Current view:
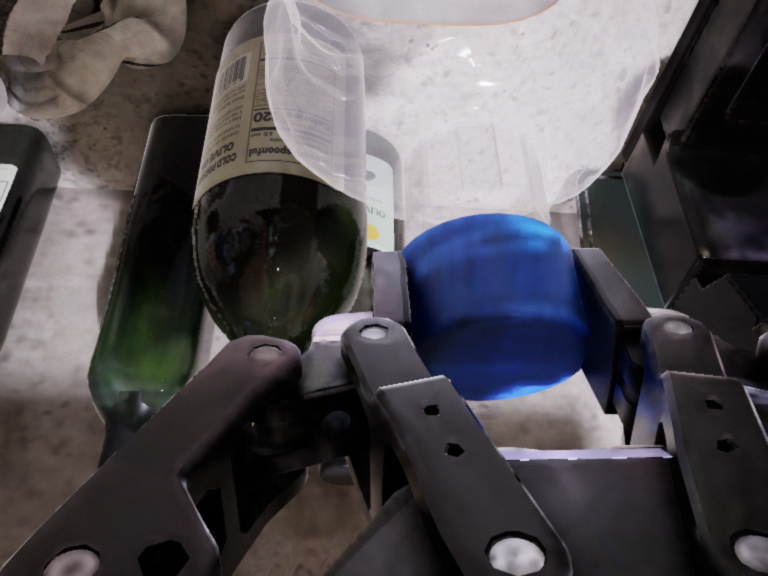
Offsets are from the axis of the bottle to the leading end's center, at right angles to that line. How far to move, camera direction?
2.5 mm away from the camera.
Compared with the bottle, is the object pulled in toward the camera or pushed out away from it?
Pulled in
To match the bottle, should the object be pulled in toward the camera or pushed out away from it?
Pushed out
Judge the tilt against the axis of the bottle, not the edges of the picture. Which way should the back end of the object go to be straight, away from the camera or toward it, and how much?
Toward the camera, 3 degrees.
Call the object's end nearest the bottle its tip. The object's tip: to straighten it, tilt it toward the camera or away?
Away, by 3°.
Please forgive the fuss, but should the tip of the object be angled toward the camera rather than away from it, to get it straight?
No
